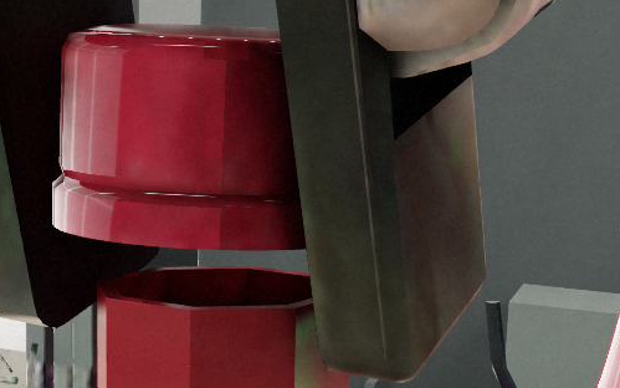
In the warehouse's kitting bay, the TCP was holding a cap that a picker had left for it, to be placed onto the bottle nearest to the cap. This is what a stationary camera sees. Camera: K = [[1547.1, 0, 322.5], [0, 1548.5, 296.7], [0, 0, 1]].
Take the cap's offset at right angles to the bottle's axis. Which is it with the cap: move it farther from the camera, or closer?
Move it farther from the camera, 2 mm.

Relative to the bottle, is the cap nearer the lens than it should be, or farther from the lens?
Nearer

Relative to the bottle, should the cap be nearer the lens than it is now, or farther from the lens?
Farther

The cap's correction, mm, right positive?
1 mm

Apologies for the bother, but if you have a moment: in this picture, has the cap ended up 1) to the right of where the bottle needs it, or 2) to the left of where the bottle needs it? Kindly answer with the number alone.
2

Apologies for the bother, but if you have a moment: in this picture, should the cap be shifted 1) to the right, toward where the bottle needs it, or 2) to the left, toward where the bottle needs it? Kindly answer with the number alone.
1
